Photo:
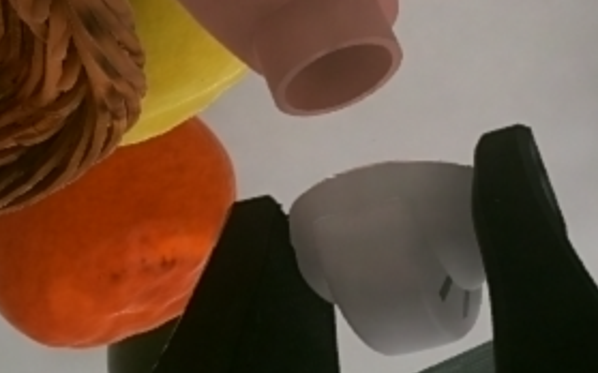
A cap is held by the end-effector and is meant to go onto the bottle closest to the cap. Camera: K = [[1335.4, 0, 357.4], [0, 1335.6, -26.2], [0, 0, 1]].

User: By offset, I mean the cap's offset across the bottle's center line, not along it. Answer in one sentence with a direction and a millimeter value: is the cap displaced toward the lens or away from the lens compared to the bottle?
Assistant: It is displaced 1.7 mm away from the lens.
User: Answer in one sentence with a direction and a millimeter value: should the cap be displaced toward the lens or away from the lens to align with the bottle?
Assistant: It should be displaced 1.7 mm toward the lens.
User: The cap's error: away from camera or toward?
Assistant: Away from the camera.
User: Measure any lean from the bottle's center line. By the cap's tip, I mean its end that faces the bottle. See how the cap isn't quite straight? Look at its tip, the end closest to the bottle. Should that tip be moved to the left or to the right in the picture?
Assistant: Left
